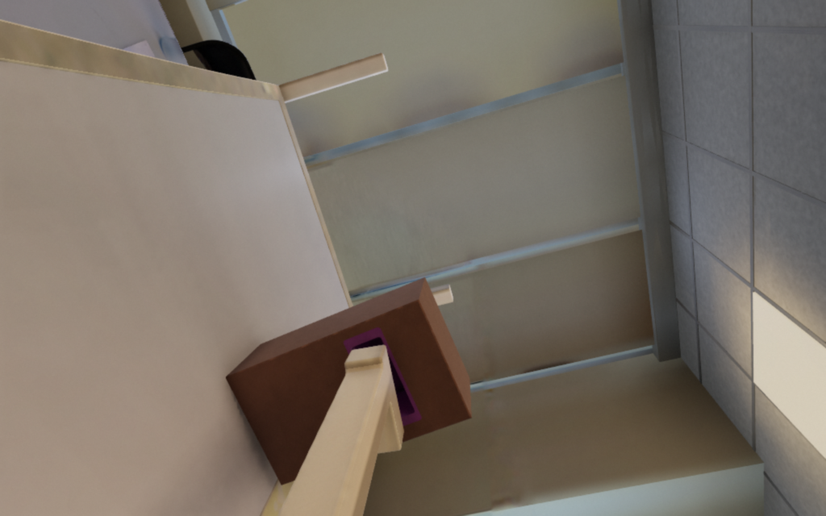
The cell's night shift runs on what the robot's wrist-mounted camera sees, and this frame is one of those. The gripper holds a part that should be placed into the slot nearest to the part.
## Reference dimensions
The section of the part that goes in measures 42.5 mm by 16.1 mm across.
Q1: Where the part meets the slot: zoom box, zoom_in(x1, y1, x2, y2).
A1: zoom_in(230, 186, 560, 516)
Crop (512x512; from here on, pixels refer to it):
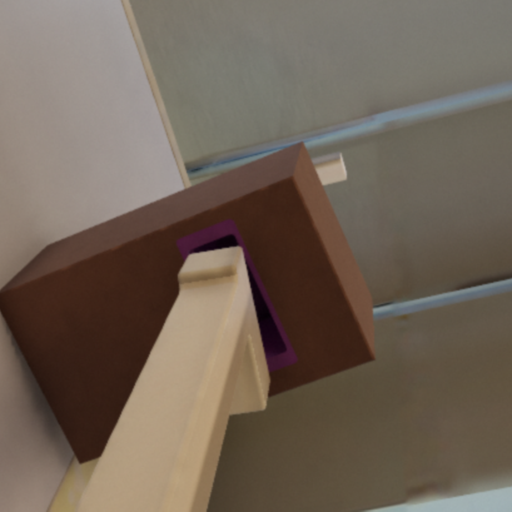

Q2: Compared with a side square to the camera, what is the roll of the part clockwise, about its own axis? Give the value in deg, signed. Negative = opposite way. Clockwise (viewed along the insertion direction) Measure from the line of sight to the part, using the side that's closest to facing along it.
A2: -27

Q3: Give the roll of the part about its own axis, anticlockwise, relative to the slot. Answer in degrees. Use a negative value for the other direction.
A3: -13

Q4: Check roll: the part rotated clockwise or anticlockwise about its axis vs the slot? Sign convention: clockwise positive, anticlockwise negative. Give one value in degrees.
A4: 13

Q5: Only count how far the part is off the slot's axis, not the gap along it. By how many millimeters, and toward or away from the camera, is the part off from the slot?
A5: 6.6 mm toward the camera.

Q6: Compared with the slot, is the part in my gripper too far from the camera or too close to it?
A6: It's too close to the camera.

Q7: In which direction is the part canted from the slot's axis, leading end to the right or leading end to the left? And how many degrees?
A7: Left, 1°
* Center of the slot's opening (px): (237, 301)
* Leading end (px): (229, 317)
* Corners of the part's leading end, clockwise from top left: (187, 253), (242, 244), (271, 380), (218, 388)
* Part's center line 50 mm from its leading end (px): (199, 417)
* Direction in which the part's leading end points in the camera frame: [0.07, -0.19, 0.98]
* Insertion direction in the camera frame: [0.09, -0.19, 0.98]
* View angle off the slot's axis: 26°

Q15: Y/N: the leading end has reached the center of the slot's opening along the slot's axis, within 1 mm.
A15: No
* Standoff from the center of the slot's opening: 24.4 mm
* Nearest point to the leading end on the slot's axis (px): (225, 338)
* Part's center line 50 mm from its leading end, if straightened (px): (195, 417)
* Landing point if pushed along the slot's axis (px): (241, 282)
